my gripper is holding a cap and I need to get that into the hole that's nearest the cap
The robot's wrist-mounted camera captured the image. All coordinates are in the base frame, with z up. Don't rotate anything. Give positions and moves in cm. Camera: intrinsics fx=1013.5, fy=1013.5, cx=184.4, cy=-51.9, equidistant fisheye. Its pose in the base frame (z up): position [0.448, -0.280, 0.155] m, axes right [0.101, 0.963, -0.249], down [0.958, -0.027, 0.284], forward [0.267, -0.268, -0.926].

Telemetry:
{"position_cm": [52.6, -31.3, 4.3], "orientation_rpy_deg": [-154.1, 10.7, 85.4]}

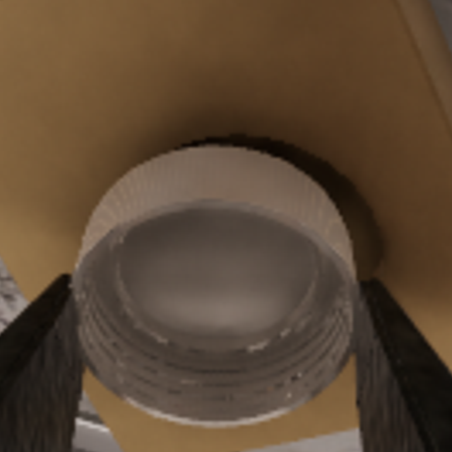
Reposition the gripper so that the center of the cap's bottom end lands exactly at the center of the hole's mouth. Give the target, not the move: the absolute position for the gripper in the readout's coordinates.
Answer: [52.8, -30.9, 3.9]
